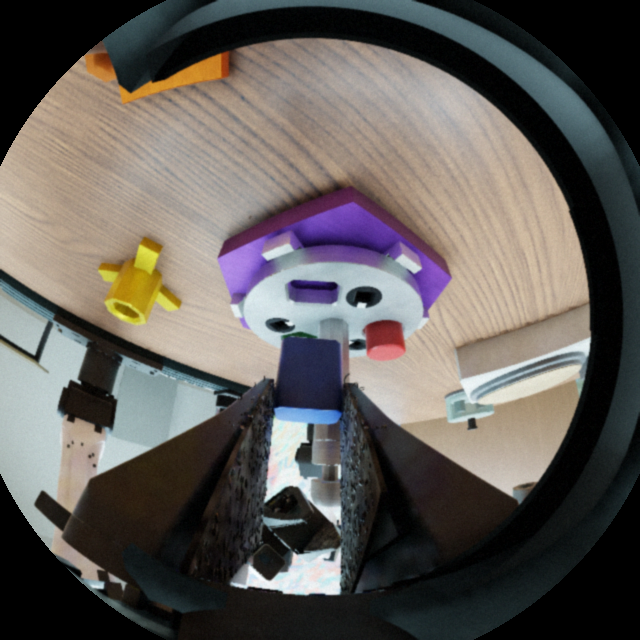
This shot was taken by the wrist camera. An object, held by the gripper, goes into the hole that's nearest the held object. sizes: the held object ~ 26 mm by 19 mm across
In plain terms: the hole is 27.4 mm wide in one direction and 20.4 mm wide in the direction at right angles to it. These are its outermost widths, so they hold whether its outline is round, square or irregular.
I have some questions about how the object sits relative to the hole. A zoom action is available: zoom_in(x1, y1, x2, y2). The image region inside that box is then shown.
zoom_in(200, 210, 430, 440)
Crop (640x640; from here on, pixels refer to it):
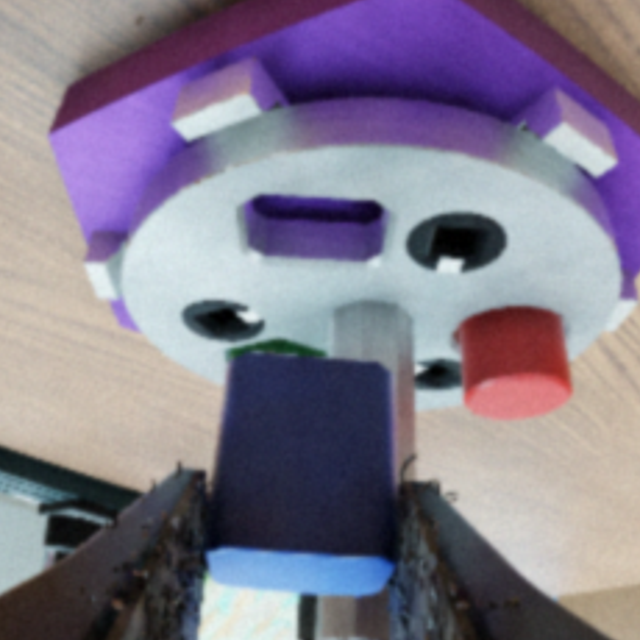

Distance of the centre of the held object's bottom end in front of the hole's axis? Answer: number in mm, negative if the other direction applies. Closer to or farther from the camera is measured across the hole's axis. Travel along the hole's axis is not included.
3.6

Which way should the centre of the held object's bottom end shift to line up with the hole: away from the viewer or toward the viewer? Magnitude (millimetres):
Away, 3.6 mm

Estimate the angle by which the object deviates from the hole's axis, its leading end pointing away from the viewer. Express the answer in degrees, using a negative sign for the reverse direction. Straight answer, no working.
9

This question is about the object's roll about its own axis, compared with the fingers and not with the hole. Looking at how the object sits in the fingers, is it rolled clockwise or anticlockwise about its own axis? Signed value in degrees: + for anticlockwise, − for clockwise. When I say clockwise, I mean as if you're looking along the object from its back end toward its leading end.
-2

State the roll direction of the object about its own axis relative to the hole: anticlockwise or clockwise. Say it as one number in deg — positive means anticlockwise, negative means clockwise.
-2
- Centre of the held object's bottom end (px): [308, 386]
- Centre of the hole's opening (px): [315, 234]
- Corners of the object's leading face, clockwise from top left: [227, 345], [398, 358], [379, 420], [230, 409]
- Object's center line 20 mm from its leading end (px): [302, 499]
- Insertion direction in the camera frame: [0.03, -0.86, 0.51]
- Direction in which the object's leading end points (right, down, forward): [0.02, -0.77, 0.64]
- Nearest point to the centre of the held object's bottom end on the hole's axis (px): [306, 394]
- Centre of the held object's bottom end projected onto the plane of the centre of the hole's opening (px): [318, 223]
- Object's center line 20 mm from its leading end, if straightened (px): [302, 506]
